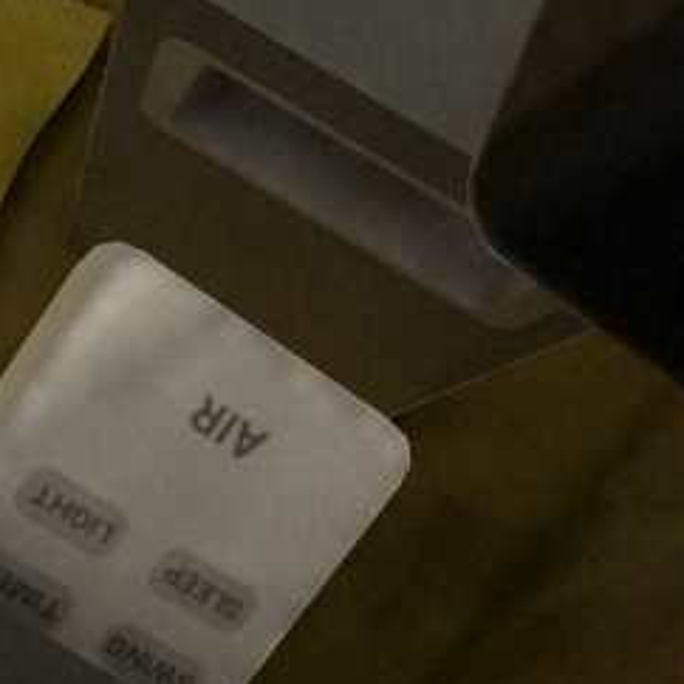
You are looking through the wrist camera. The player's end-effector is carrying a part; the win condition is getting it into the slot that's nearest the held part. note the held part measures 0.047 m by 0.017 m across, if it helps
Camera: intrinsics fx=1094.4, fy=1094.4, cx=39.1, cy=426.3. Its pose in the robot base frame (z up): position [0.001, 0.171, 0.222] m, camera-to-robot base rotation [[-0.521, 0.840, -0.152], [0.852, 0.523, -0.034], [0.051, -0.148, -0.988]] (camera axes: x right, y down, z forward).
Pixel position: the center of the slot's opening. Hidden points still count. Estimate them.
(347, 193)
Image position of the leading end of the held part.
(265, 335)
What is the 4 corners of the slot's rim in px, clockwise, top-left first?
(193, 54), (558, 272), (482, 314), (165, 124)
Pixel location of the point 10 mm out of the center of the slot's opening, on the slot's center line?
(309, 257)
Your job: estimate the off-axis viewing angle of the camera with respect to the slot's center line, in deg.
63°
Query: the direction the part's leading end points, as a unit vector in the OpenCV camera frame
[0.55, -0.81, -0.19]
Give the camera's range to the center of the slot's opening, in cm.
14.7 cm
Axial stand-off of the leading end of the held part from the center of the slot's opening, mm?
22 mm
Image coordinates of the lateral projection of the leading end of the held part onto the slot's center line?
(263, 334)
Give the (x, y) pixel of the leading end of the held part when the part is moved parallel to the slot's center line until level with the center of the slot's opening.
(349, 193)
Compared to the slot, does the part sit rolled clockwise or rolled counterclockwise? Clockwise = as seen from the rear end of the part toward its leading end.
clockwise
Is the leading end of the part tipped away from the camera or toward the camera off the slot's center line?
toward
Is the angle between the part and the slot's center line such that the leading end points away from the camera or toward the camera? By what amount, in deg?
toward, 19°
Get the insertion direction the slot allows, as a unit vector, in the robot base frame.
[-1.00, 0.00, 0.00]
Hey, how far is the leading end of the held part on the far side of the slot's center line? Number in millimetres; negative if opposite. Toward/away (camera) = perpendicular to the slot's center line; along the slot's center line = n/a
0
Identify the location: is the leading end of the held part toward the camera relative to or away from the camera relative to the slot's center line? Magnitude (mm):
0 mm
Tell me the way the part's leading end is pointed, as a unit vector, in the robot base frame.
[-0.94, 0.05, 0.33]
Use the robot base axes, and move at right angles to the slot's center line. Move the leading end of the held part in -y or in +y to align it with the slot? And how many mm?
0 mm
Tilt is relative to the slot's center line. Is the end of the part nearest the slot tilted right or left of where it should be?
right
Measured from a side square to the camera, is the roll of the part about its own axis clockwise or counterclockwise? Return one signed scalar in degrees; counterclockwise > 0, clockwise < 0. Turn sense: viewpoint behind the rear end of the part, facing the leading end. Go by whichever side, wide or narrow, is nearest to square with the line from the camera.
-21
